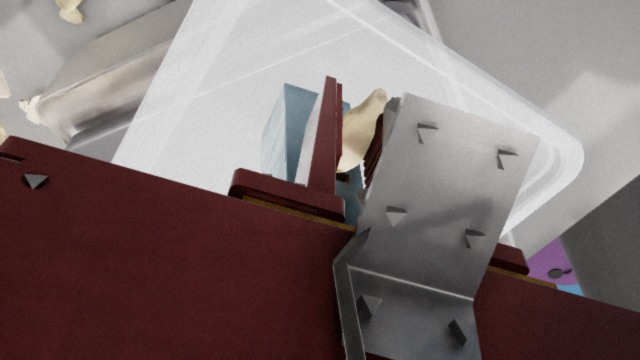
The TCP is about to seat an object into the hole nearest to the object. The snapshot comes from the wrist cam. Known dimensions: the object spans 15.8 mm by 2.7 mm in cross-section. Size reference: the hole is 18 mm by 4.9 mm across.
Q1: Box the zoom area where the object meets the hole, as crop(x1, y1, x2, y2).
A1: crop(280, 80, 420, 220)
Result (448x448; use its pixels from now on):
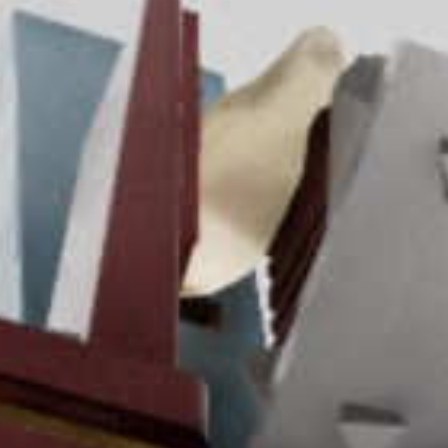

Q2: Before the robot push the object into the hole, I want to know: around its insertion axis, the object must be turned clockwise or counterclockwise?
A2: Clockwise

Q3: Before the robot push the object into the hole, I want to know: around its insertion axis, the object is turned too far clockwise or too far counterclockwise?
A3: Too far counterclockwise

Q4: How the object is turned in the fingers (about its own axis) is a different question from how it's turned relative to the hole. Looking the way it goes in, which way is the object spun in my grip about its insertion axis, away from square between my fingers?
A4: Counterclockwise

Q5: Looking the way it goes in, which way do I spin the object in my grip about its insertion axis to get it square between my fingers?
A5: Clockwise

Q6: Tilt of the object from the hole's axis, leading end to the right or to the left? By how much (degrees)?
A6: Left, 1°

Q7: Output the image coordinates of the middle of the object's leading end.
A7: (173, 287)

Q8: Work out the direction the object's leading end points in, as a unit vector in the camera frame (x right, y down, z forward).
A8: [-0.45, 0.74, 0.50]

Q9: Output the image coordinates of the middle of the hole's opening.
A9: (149, 297)

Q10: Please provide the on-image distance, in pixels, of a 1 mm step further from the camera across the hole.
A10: 5.4

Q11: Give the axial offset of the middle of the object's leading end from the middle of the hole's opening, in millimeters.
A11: 1.6 mm

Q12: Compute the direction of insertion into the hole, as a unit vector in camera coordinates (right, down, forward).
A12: [-0.39, 0.69, 0.62]

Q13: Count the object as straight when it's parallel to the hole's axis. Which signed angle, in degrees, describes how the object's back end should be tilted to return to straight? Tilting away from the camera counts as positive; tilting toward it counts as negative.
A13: -8°

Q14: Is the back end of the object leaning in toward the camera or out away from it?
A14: away

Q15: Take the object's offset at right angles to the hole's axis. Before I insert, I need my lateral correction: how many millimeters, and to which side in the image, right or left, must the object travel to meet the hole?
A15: 1.8 mm, left

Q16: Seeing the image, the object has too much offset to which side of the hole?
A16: The right

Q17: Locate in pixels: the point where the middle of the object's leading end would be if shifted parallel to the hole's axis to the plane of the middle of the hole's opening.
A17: (167, 297)

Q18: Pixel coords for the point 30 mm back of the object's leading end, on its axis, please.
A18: (305, 72)

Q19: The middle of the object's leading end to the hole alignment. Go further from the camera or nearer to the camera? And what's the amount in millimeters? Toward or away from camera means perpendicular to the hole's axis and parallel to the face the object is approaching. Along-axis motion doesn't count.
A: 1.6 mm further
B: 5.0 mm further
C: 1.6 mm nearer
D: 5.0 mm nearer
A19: C
